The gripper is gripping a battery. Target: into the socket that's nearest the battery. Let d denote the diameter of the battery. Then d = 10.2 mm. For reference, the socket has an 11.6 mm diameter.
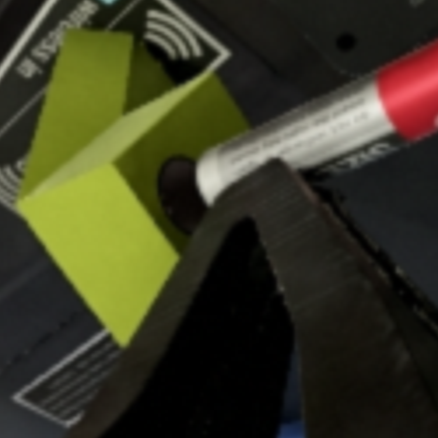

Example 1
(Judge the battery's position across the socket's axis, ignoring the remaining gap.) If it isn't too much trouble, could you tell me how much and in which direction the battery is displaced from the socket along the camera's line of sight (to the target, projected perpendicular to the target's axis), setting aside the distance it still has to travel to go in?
3.0 mm toward the camera
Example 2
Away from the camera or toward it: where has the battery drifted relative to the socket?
Toward it
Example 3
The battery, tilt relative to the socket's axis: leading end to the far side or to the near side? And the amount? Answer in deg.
2 degrees to the near side
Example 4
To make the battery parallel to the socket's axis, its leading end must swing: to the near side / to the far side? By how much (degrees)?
2 degrees to the far side
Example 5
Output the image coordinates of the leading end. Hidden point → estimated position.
x=219, y=184
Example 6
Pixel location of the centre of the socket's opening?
x=189, y=196
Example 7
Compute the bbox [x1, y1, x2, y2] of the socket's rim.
[161, 160, 216, 232]
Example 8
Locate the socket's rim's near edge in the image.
x=165, y=205
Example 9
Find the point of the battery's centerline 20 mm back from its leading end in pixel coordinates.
x=332, y=135
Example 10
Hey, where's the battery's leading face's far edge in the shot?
x=239, y=176
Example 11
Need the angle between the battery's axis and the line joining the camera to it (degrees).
53
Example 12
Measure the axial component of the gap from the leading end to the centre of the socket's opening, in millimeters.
8.7
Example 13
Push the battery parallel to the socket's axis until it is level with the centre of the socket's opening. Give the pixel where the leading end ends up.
x=177, y=201
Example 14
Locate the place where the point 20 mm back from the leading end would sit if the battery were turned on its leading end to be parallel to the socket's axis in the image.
x=330, y=136
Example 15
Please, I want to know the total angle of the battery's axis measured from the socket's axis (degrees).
2
